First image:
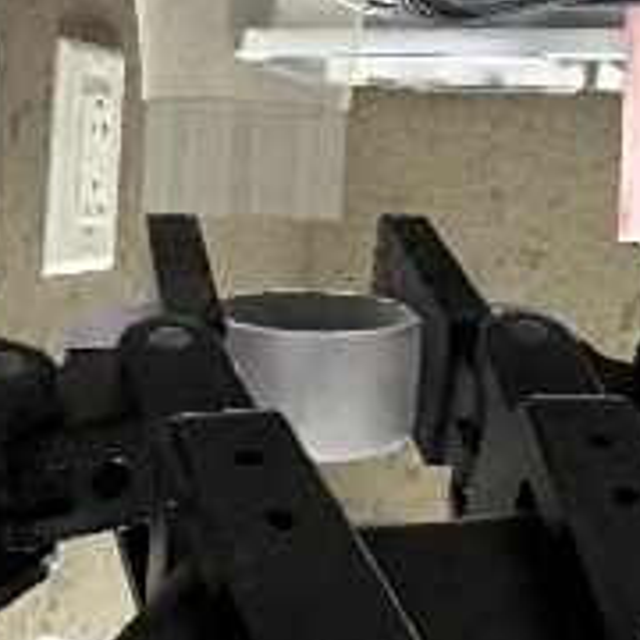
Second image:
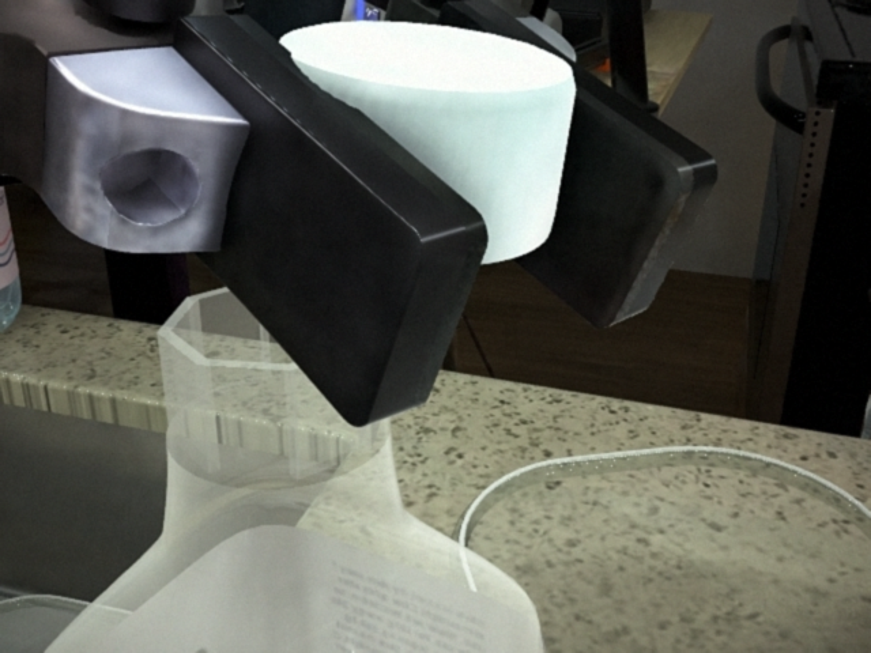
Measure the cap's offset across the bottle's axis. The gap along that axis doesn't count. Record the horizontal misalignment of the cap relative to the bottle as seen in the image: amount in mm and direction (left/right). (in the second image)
15.5 mm right

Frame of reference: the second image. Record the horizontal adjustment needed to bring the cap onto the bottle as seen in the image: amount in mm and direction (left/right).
15.5 mm left

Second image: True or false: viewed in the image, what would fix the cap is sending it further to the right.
False

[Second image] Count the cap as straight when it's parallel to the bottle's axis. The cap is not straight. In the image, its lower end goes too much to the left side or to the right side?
left

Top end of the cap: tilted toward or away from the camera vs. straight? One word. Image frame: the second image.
toward
